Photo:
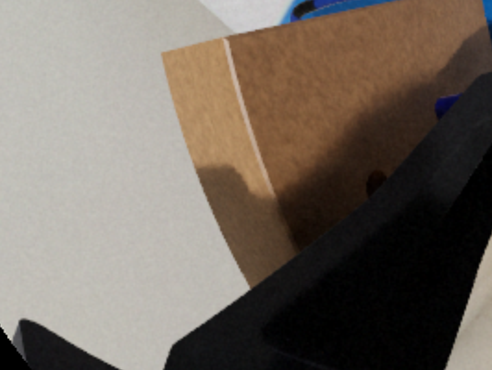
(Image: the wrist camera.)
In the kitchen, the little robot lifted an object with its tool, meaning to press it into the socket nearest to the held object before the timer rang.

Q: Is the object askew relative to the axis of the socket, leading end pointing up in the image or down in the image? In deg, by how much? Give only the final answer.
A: down, 3°
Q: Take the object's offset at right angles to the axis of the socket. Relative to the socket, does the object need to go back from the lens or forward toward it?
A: Forward toward the lens, 5.4 mm.
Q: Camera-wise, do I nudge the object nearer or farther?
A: nearer
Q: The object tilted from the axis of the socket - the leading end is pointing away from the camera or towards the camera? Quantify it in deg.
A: away, 4°
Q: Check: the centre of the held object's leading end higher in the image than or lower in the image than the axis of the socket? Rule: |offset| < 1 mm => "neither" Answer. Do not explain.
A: higher
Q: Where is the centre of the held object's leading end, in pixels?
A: [443, 110]
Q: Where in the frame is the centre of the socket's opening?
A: [377, 187]
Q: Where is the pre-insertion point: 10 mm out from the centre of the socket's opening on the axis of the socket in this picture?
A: [416, 189]
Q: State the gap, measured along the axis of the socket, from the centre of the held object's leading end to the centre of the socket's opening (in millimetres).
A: 14.2 mm
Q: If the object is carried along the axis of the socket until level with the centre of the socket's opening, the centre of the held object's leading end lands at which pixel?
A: [390, 114]
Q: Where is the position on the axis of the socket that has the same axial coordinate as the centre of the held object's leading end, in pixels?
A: [433, 190]
